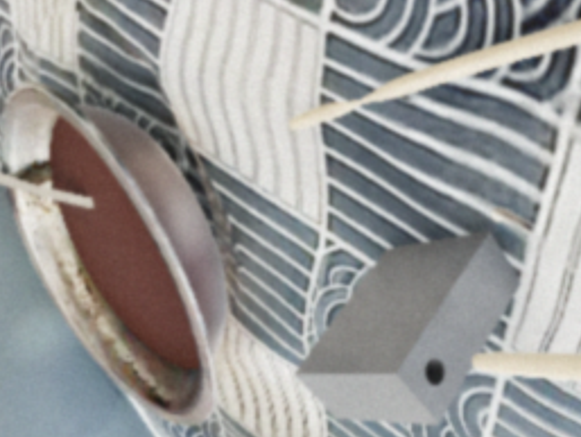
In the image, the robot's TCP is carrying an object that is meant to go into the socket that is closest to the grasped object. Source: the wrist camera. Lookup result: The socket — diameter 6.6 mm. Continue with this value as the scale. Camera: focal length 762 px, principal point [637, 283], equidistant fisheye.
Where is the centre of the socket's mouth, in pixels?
[435, 371]
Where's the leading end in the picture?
[477, 361]
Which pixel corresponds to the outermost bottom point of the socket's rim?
[435, 385]
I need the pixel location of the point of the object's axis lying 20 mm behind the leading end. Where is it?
[518, 363]
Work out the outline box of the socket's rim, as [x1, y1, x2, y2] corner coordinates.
[425, 358, 444, 385]
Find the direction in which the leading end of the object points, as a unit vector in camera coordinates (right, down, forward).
[-0.61, 0.06, 0.79]
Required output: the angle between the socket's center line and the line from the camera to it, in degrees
44
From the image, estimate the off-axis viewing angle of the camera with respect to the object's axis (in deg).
26
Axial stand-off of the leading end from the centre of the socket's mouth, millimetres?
9.9 mm
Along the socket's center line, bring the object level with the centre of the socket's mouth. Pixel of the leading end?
[448, 362]
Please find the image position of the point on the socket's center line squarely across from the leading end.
[464, 371]
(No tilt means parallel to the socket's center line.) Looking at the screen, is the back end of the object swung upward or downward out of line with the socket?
downward
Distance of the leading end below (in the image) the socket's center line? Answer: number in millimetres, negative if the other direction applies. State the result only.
-2.3
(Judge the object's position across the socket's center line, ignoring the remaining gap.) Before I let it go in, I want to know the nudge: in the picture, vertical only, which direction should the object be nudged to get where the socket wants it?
Down
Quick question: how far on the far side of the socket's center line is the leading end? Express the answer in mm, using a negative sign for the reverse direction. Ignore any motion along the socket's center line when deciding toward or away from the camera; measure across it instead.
4.7
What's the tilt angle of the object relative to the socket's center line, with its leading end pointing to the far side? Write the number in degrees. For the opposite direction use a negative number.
22
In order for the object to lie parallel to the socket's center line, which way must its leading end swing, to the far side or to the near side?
Near side
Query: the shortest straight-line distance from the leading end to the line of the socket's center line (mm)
5.2
